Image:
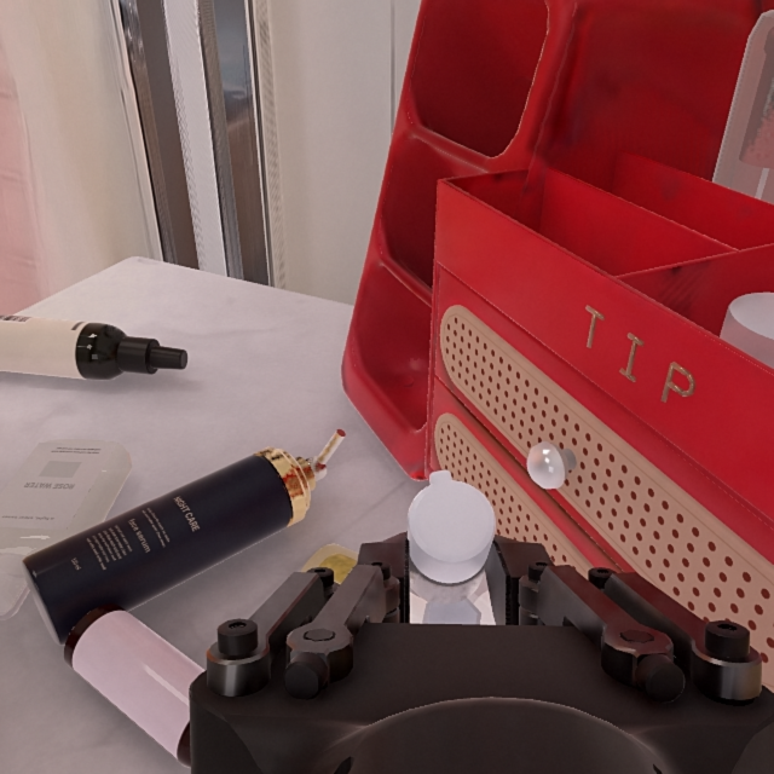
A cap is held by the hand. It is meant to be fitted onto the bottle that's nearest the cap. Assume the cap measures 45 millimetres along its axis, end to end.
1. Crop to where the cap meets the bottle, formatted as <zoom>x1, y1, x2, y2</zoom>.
<zoom>270, 390, 580, 700</zoom>
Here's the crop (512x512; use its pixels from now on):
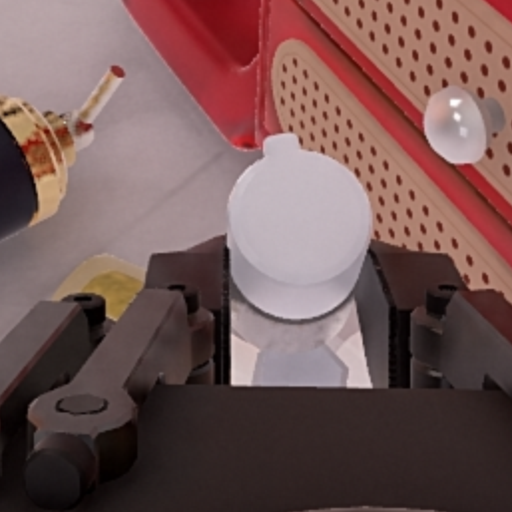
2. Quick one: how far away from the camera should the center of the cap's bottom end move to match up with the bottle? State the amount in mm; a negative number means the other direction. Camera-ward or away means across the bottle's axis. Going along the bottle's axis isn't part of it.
-3.4
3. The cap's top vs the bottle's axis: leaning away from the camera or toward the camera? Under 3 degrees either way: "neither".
toward
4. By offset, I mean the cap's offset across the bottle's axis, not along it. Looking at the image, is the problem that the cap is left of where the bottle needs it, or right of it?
It's left of it.
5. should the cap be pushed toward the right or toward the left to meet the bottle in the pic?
toward the right
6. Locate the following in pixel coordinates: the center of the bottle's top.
[300, 375]
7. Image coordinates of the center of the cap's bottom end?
[288, 290]
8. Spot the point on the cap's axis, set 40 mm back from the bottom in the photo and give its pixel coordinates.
[298, 223]
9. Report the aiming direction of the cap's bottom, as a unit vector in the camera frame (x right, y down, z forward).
[0.03, 0.49, 0.87]
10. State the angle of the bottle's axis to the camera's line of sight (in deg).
40 degrees
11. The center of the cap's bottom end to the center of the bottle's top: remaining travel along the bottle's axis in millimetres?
20.3 mm
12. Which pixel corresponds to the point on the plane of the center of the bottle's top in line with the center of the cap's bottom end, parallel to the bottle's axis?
[283, 360]
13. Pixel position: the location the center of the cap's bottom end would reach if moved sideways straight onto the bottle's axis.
[306, 305]
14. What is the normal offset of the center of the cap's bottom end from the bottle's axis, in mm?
5.0 mm
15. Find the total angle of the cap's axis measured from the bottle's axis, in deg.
28 degrees
